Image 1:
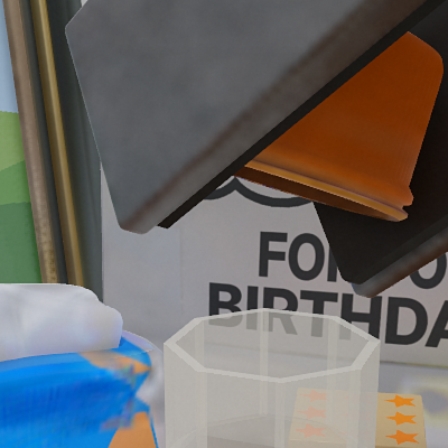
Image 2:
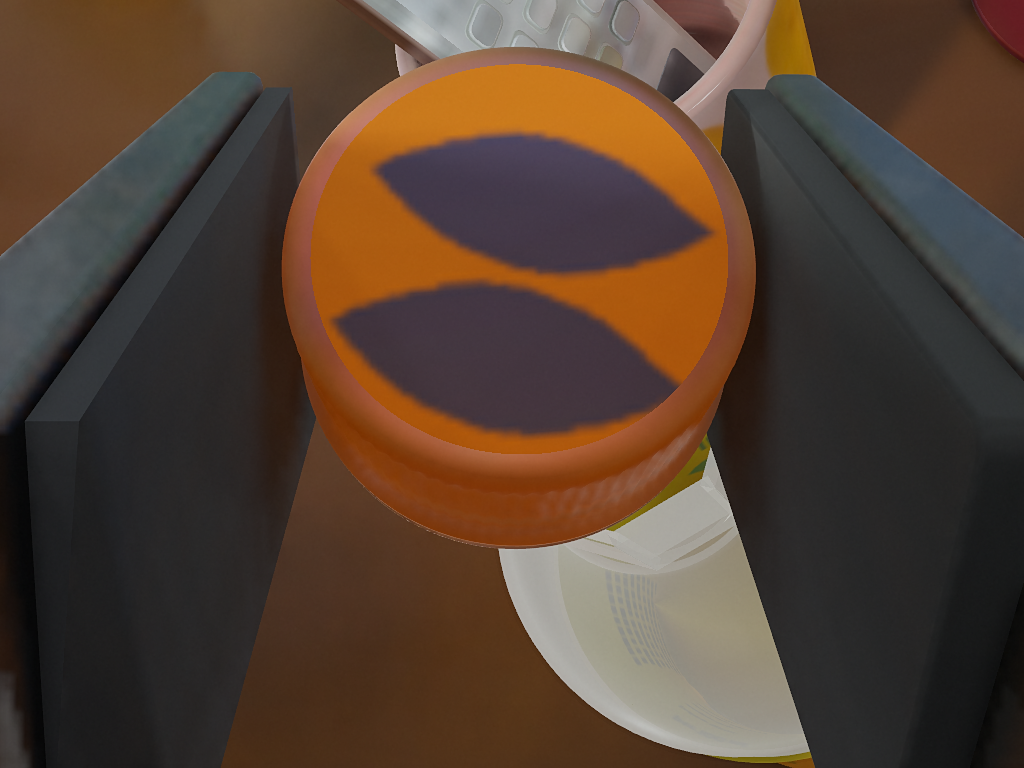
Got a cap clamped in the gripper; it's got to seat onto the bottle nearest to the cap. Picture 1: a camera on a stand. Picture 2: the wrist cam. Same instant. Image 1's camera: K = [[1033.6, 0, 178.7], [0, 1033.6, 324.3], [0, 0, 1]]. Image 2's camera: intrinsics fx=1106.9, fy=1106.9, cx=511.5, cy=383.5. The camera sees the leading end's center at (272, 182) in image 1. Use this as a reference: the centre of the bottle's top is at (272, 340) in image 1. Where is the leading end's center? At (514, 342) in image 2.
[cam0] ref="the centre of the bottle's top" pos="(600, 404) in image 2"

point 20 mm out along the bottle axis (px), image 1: (276, 191)
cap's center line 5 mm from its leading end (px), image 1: (285, 143)
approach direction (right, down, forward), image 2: [0.36, 0.27, 0.89]
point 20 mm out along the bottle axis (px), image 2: (531, 341)
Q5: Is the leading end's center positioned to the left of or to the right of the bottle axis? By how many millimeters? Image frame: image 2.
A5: left, 1.0 mm
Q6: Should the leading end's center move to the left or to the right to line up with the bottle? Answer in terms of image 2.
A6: right
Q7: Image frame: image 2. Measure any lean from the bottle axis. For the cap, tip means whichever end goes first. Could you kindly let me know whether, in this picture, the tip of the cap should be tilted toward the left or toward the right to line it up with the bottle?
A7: The tip should be tilted toward the right.
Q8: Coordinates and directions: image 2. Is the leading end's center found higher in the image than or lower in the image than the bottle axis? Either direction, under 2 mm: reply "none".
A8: none
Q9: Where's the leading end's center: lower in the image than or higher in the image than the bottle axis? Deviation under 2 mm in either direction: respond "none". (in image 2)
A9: none
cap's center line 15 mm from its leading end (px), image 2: (518, 276)
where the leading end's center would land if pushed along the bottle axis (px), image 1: (268, 343)
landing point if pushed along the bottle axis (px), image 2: (590, 408)
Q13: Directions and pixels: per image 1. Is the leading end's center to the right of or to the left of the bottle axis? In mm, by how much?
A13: left, 0.4 mm
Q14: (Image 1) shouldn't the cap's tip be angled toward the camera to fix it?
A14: no
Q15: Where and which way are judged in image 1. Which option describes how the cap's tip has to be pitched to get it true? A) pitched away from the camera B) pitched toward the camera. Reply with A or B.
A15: A
